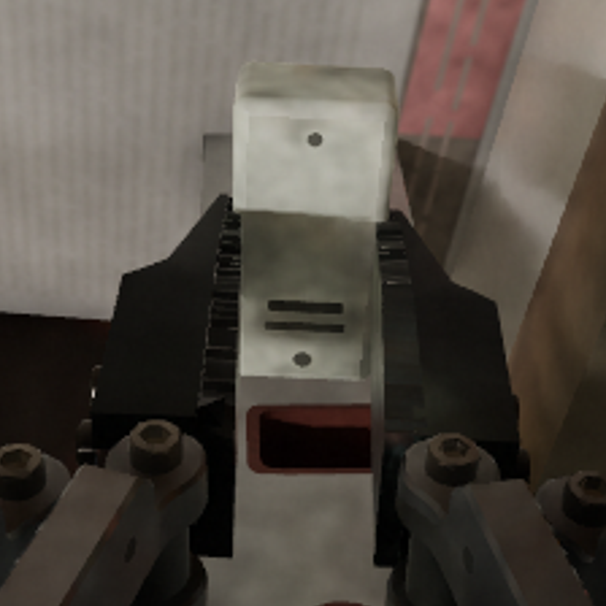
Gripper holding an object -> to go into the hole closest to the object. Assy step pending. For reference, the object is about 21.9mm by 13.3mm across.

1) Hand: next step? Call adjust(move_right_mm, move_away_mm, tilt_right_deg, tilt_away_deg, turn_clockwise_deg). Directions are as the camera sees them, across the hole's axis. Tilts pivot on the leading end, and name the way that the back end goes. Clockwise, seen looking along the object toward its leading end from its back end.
adjust(4.8, 6.0, 0, -1, -4)
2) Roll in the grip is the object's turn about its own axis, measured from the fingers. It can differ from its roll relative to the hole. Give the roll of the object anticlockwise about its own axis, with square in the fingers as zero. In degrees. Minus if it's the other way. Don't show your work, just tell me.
+1
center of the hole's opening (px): (325, 438)
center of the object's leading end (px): (301, 356)
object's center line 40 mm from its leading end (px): (314, 133)
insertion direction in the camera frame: [-0.04, 0.76, 0.65]
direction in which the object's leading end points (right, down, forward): [-0.04, 0.77, 0.64]
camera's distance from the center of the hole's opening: 21.1 cm
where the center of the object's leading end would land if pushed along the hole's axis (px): (296, 460)
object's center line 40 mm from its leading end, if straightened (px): (312, 134)
